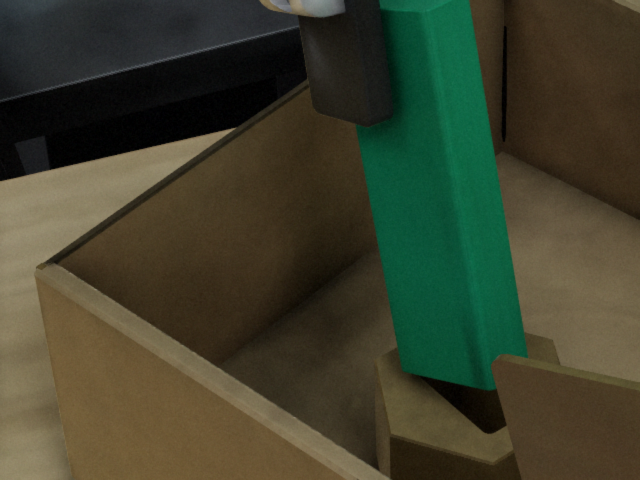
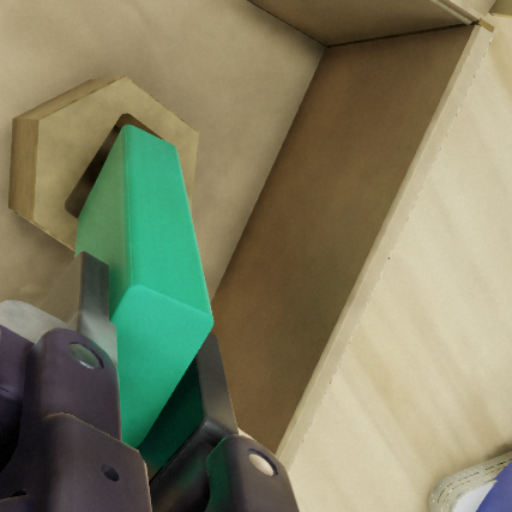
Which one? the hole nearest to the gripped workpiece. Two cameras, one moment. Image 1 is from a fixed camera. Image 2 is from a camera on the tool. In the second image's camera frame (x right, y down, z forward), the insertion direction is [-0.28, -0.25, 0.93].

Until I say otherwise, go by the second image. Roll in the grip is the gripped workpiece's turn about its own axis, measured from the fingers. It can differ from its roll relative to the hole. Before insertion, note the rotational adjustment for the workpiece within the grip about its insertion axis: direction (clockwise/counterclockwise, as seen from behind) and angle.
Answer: Clockwise, 9.7°
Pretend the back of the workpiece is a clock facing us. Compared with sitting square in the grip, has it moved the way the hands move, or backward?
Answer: It has moved backward, 9.7°.
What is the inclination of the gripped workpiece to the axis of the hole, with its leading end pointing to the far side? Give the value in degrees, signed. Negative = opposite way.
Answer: +12.7
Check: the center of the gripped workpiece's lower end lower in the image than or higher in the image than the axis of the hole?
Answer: lower
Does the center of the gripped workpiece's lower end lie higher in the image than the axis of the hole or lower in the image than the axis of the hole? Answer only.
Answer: lower
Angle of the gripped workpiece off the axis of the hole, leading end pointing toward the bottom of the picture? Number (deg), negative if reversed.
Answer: -18.2
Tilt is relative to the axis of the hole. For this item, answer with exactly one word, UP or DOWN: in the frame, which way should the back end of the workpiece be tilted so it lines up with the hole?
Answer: UP
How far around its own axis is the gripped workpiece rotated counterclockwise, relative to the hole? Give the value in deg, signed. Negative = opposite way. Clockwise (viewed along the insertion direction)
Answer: +11.4
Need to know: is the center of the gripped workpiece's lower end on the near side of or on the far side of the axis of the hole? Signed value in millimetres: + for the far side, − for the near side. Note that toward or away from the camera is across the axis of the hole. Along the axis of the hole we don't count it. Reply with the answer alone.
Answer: +1.2
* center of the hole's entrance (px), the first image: (473, 385)
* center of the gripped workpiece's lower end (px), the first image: (465, 368)
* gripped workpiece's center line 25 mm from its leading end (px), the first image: (447, 270)
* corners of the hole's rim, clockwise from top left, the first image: (407, 366), (458, 336), (540, 405), (488, 436)
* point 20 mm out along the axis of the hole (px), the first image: (474, 323)
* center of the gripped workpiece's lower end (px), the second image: (126, 185)
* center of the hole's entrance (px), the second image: (117, 176)
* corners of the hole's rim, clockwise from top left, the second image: (124, 109), (172, 145), (110, 241), (61, 207)
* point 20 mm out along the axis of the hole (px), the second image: (142, 182)
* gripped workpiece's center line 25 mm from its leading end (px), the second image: (128, 222)
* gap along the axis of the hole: 5.8 mm
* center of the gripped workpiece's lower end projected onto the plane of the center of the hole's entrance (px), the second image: (119, 183)
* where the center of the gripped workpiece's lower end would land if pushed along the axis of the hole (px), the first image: (464, 386)
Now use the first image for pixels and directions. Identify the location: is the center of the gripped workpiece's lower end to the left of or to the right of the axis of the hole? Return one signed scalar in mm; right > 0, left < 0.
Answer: -1.9
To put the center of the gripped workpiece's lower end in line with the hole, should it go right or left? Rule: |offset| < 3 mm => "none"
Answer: none
